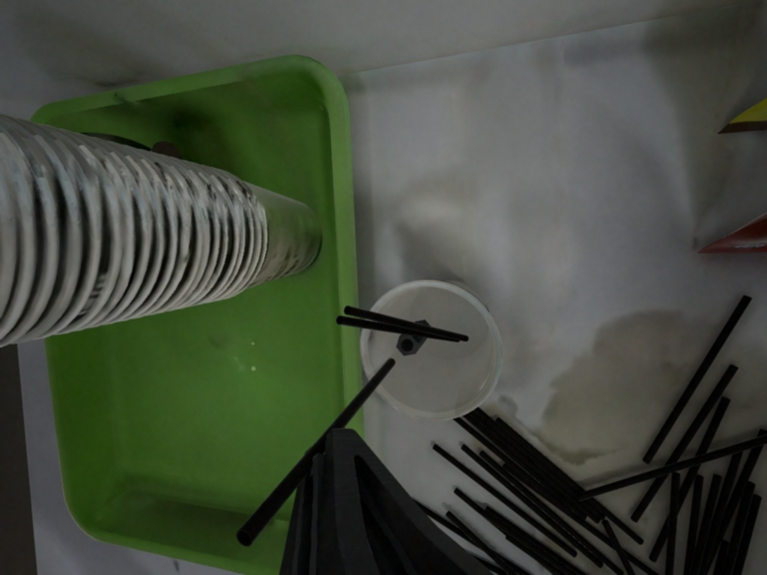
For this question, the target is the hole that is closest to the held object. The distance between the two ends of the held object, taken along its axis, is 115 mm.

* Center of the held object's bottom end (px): [391, 362]
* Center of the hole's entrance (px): [407, 345]
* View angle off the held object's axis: 26°
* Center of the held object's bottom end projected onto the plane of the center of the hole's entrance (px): [407, 345]
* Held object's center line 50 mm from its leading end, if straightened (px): [356, 399]

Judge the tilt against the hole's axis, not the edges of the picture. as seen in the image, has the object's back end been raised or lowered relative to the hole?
it's been lowered.

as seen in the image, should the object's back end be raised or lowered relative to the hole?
it should be raised.

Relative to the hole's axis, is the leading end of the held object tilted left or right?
Right

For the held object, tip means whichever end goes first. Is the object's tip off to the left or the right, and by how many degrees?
The right, 2°
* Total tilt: 4°
